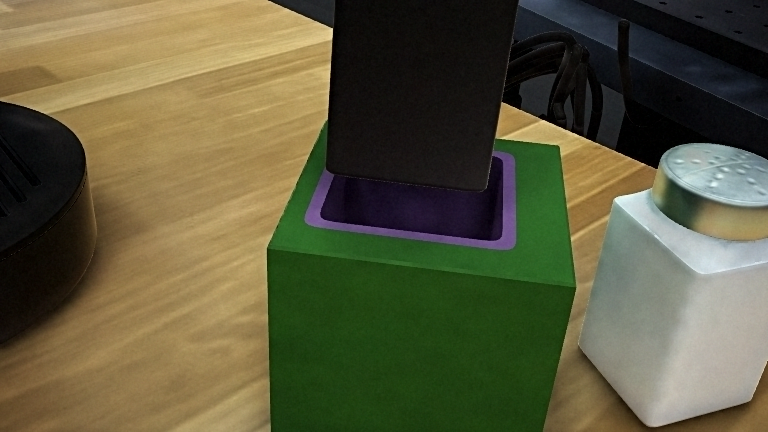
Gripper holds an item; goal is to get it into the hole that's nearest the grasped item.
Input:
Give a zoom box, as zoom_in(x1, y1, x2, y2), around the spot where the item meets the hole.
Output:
zoom_in(210, 0, 620, 410)
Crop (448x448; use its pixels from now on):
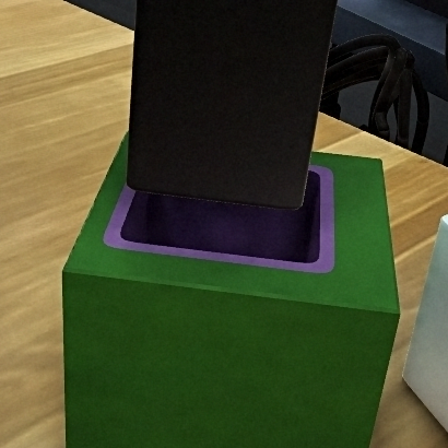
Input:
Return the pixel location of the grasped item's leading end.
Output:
[218, 167]
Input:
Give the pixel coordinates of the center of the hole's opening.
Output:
[227, 203]
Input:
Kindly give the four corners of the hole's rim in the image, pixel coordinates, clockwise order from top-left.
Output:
[150, 152], [320, 171], [319, 265], [116, 240]
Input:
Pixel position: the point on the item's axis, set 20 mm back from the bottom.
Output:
[228, 78]
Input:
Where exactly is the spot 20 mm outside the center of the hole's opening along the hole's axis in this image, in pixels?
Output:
[235, 119]
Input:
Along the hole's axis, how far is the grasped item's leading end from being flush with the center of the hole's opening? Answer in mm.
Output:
8 mm
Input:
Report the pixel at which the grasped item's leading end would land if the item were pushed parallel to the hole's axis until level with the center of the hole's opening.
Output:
[215, 199]
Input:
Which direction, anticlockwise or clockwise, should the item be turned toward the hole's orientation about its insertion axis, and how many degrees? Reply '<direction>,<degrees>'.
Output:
clockwise,2
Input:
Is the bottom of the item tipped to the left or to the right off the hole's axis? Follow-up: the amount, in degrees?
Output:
1° left
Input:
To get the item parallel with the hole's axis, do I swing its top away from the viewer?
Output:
no
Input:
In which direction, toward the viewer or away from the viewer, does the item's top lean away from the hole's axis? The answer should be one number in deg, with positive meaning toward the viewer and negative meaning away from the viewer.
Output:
-3
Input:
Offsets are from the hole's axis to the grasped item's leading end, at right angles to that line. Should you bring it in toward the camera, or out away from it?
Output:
In toward the camera
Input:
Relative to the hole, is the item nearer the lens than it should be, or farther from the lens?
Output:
Farther
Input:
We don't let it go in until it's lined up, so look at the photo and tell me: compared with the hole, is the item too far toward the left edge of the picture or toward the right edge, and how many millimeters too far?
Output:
Toward the left edge, 3 mm
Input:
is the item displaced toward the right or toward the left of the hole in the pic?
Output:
toward the left
